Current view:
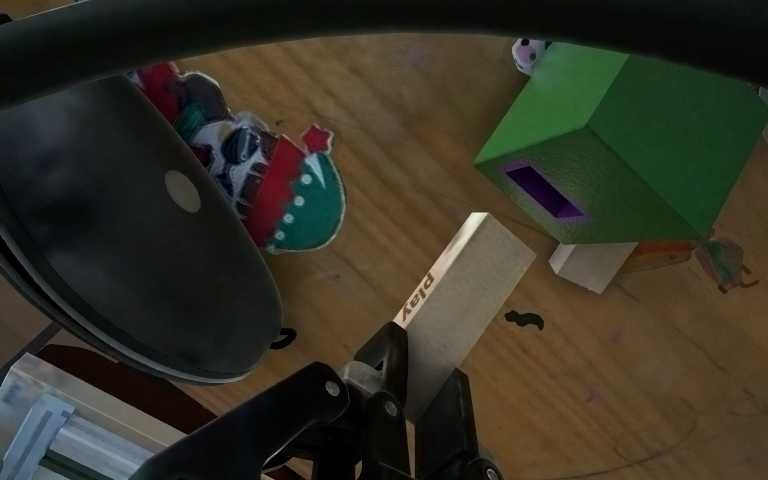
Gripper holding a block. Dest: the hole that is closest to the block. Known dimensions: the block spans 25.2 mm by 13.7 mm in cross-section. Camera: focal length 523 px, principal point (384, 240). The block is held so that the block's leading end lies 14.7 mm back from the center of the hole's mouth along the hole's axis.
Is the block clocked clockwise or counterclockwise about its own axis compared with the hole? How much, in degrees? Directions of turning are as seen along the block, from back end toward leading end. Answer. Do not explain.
0°

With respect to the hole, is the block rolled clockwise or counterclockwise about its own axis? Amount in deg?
0°

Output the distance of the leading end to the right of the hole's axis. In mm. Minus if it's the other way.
-4.2

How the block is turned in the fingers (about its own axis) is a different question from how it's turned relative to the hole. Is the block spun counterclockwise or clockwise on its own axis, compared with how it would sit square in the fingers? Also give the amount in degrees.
0°

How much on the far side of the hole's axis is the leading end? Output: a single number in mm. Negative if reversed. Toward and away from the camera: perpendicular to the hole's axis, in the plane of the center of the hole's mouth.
13.9

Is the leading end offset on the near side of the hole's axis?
No

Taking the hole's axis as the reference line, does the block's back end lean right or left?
Left

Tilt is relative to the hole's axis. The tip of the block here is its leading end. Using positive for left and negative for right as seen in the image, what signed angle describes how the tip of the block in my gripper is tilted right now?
-3°

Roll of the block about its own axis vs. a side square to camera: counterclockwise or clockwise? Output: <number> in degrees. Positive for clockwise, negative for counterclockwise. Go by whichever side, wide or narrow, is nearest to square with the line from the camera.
25

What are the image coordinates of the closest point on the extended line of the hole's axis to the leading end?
(522, 227)

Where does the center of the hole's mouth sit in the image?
(543, 193)

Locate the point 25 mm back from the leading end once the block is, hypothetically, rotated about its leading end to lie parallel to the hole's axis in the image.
(468, 288)

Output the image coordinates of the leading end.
(504, 233)

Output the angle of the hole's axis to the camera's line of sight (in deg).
64°

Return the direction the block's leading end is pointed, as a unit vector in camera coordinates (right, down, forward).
[0.60, -0.79, 0.13]

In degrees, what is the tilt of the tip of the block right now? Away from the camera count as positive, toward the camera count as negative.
-5°

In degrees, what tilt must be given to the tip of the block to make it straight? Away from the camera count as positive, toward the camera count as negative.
+5°

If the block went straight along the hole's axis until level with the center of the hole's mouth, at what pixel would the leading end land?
(524, 201)

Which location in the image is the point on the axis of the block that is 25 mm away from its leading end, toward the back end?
(465, 287)

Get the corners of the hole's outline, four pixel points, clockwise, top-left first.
(504, 172), (529, 165), (584, 215), (556, 218)

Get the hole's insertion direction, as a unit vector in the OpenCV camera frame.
[0.56, -0.80, 0.22]

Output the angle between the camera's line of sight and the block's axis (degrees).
74°
